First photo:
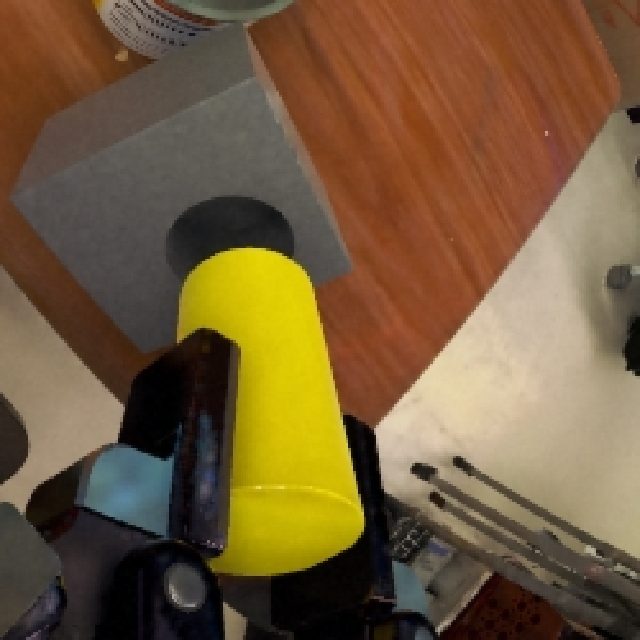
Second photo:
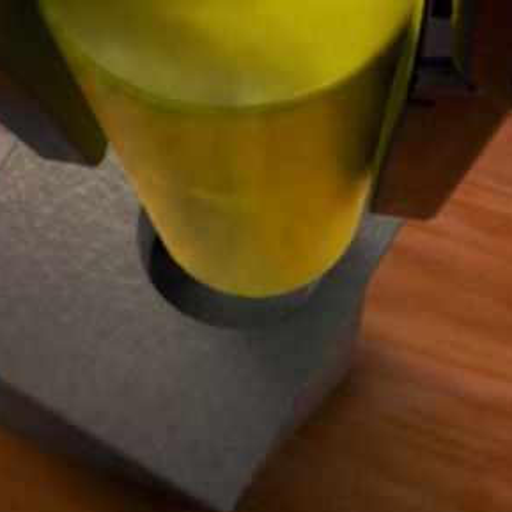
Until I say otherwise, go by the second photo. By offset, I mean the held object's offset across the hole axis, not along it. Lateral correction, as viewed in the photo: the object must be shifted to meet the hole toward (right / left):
Left
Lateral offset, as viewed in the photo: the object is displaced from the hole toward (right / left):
Right
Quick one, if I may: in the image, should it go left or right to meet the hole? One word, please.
left
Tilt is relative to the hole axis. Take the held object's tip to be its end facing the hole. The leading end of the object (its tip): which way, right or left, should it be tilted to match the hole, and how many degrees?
Left, 5°
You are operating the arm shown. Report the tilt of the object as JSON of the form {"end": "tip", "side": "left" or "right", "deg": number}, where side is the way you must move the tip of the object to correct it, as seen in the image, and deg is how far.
{"end": "tip", "side": "left", "deg": 5}
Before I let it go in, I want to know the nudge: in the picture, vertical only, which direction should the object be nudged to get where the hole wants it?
Down
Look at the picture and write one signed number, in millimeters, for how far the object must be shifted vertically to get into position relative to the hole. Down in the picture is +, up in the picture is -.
+1 mm
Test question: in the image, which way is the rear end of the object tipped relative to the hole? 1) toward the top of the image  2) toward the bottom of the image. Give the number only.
1
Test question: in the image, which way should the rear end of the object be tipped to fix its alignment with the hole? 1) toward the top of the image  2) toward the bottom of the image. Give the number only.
2
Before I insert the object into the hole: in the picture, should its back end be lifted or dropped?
Dropped
